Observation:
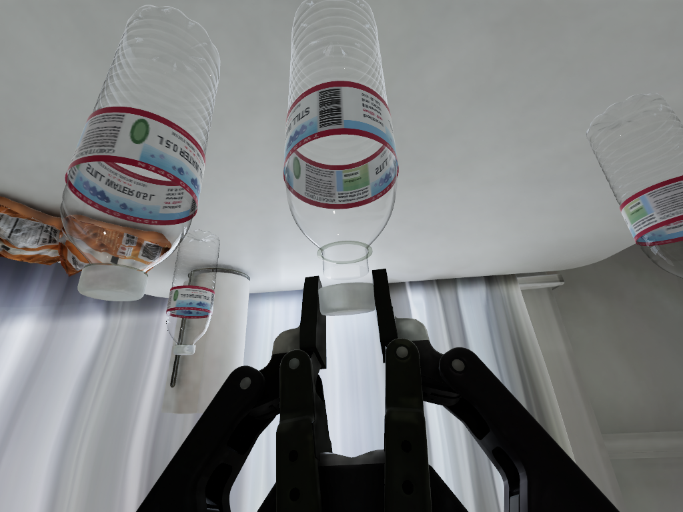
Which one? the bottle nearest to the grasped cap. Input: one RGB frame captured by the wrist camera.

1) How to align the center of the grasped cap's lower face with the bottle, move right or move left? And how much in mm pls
0 mm
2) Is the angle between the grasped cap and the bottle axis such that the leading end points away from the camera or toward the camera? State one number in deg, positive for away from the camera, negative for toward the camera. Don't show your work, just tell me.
-6
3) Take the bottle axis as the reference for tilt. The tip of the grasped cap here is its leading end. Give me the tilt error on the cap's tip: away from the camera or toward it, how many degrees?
Toward the camera, 6°
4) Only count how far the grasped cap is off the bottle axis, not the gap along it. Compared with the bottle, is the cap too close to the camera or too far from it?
Too far
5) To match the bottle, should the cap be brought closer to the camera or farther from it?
Closer
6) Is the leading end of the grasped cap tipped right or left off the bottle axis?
Left
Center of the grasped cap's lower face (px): [346, 288]
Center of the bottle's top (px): [345, 273]
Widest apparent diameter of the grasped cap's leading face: 59 px
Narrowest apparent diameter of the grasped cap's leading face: 10 px
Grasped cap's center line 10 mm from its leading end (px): [348, 309]
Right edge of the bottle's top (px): [369, 271]
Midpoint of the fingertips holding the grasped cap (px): [346, 284]
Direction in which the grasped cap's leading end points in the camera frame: [-0.09, -0.95, 0.28]
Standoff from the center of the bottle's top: 7 mm
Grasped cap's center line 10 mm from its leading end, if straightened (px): [347, 308]
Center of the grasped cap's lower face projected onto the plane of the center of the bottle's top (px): [345, 274]
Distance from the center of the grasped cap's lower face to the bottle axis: 2 mm
